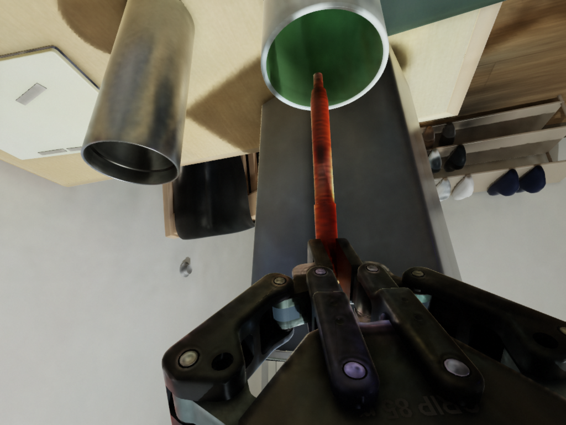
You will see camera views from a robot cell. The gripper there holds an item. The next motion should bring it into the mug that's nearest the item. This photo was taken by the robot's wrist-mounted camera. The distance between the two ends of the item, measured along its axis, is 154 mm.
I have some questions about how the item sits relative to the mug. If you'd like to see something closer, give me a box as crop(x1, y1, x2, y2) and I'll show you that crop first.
crop(190, 0, 450, 260)
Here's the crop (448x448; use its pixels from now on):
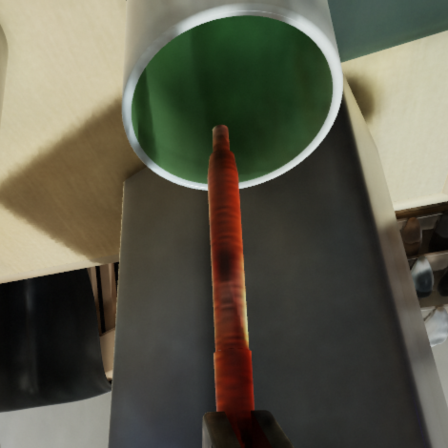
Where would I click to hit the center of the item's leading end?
[220, 129]
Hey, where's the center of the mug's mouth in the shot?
[229, 118]
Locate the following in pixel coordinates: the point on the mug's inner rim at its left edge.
[132, 133]
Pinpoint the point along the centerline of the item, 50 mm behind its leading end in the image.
[226, 244]
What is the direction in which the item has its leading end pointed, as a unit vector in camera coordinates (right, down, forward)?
[-0.02, -0.98, 0.22]
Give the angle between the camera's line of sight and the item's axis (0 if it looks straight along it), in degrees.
52.2°
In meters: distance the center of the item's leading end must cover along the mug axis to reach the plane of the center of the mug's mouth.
0.0012 m
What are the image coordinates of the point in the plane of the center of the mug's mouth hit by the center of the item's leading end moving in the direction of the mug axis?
[220, 127]
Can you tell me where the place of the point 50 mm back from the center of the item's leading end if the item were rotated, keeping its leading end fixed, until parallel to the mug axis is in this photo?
[227, 234]
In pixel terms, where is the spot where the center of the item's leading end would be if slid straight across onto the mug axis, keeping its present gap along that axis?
[229, 120]
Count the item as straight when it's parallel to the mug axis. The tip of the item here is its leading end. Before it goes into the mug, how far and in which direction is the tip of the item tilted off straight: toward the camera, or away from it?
8.1° toward the camera
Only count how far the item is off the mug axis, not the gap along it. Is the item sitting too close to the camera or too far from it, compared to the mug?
Too far
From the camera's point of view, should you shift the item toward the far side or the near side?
The near side
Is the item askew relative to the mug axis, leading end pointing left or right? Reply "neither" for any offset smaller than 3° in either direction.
neither
